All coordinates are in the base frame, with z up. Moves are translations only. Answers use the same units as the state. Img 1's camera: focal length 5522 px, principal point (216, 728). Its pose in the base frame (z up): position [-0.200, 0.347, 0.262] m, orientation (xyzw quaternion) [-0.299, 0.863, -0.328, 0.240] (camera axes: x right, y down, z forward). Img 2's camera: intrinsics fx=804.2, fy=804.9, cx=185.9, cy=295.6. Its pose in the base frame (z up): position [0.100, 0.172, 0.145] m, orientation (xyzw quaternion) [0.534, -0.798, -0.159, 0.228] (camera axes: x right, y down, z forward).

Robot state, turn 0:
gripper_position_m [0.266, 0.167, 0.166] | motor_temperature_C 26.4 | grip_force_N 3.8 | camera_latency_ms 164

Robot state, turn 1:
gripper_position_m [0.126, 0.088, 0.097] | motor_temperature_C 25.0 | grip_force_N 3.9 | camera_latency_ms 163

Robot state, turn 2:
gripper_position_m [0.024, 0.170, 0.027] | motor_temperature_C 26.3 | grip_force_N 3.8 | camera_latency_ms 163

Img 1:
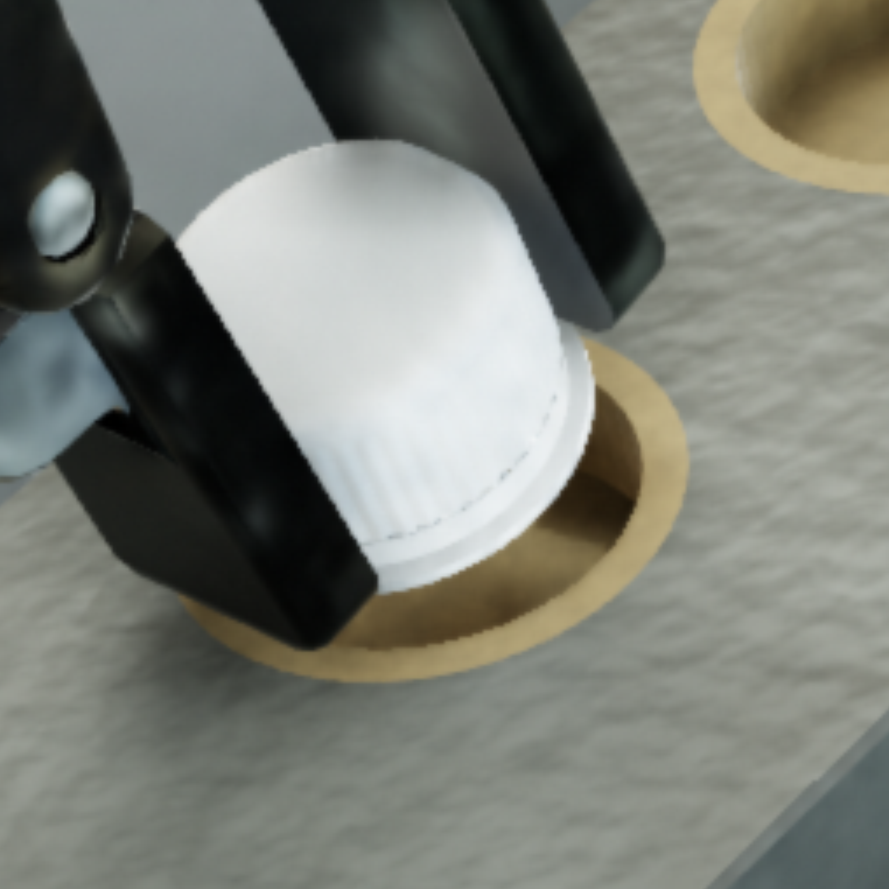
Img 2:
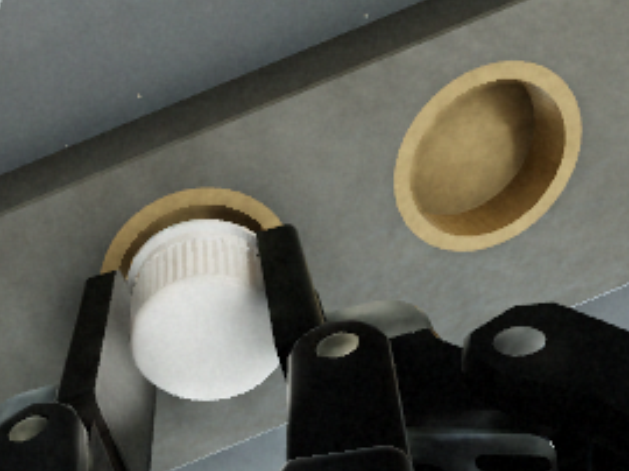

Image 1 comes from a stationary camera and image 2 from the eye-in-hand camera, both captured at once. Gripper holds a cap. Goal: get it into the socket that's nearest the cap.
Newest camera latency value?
163 ms
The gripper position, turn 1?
[0.126, 0.088, 0.097]
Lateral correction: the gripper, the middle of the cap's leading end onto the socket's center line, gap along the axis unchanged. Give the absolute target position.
[0.023, 0.170, 0.027]
